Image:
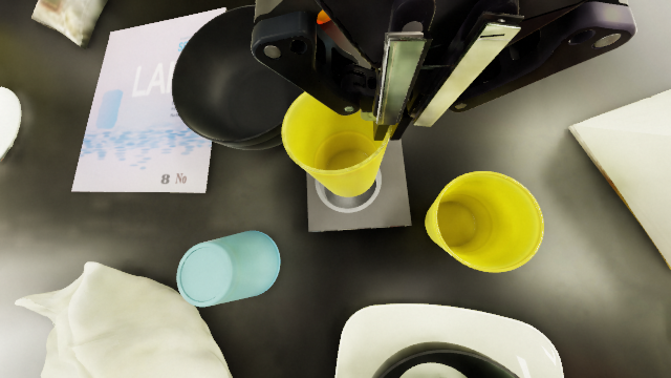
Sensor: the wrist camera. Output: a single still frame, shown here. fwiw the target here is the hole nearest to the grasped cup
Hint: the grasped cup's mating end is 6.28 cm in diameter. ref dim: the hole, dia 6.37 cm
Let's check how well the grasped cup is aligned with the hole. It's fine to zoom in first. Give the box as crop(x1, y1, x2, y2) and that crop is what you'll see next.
crop(270, 100, 430, 260)
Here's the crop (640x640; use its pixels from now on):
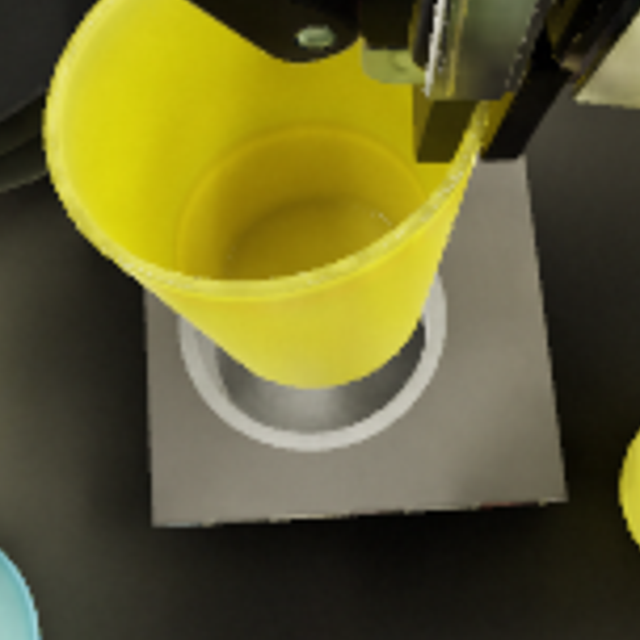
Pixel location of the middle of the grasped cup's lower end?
(316, 289)
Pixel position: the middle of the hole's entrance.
(309, 317)
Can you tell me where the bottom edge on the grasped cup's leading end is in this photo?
(315, 389)
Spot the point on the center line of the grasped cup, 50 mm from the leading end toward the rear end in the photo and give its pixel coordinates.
(287, 187)
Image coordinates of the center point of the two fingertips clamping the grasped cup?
(463, 113)
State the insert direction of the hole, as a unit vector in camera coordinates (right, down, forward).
[0.15, 0.19, 0.97]
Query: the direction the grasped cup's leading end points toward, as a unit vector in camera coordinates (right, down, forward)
[0.18, 0.35, 0.92]
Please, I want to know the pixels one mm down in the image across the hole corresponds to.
3.6
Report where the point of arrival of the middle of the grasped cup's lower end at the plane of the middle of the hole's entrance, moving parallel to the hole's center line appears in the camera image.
(321, 302)
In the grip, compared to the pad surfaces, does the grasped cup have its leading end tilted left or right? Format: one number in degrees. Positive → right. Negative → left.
8.1
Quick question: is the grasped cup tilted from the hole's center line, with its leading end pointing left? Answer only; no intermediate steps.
No
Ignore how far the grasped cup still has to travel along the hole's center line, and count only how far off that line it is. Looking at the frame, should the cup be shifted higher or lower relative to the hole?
Lower
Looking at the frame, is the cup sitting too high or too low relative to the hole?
Too high
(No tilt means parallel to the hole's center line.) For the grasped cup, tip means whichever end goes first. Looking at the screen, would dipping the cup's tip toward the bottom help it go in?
No
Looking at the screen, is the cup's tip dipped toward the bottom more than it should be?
Yes
